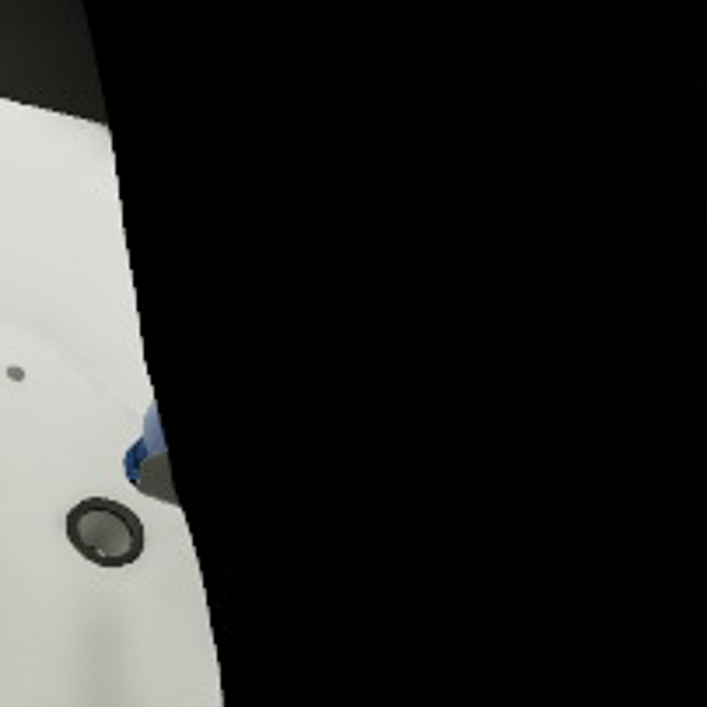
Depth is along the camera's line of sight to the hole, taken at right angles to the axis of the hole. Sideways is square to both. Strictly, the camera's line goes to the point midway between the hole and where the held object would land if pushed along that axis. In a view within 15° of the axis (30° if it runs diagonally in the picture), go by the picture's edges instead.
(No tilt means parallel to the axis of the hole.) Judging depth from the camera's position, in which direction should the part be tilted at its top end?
Away from the camera's position
